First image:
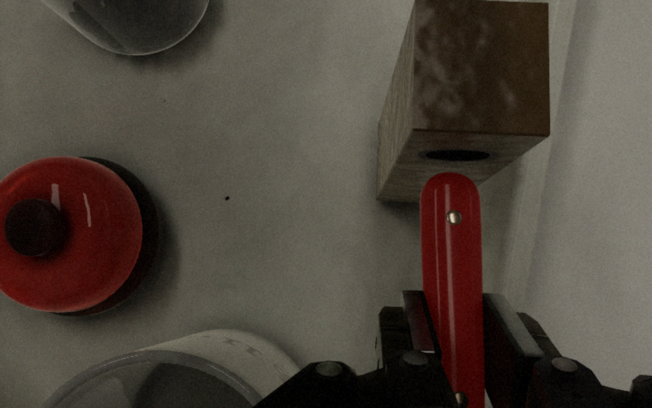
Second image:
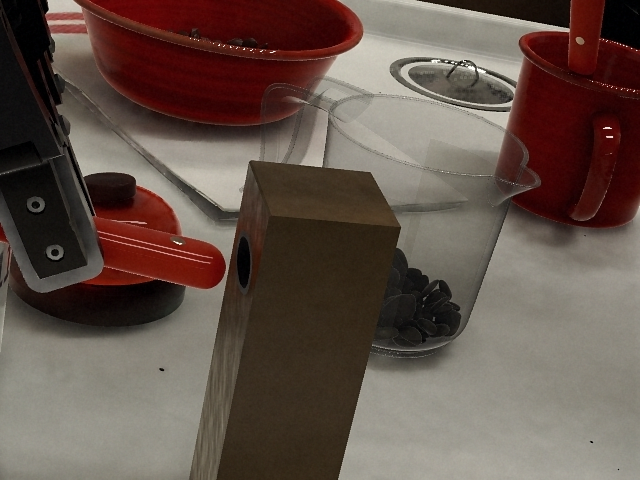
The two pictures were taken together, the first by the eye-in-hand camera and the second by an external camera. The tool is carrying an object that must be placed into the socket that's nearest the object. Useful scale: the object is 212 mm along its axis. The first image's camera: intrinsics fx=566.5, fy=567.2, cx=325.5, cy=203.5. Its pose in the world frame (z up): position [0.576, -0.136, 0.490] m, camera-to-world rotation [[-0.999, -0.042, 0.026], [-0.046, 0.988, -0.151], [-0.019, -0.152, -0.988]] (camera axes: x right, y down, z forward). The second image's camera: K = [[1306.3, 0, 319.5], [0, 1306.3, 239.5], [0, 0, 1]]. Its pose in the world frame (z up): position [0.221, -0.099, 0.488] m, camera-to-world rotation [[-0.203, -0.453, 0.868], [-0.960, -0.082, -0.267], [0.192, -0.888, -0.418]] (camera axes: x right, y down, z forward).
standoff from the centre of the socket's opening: 4.6 mm
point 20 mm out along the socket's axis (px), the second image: (173,256)
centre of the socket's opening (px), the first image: (457,155)

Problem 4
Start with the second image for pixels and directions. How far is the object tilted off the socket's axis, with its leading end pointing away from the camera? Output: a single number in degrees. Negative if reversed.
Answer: 5

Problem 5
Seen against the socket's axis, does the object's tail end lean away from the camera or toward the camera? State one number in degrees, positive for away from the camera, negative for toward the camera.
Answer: -5
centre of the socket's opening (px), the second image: (243,262)
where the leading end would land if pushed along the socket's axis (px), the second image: (240,271)
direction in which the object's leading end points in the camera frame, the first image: [0.04, -0.95, 0.31]

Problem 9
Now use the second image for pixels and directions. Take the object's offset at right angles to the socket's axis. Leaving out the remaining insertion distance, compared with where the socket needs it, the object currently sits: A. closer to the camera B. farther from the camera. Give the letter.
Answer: B

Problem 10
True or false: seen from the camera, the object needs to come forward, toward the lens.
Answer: True
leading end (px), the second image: (224,270)

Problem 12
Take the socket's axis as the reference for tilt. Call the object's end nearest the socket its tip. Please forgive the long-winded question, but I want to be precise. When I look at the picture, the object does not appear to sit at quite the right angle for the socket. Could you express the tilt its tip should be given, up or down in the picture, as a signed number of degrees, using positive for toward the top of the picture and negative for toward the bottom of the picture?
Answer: +8°
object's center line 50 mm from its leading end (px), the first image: (454,342)
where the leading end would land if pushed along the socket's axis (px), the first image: (449,158)
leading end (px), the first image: (448,173)
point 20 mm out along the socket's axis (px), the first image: (456,222)

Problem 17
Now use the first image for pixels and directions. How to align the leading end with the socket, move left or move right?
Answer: right

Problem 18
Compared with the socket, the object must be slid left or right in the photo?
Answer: Right
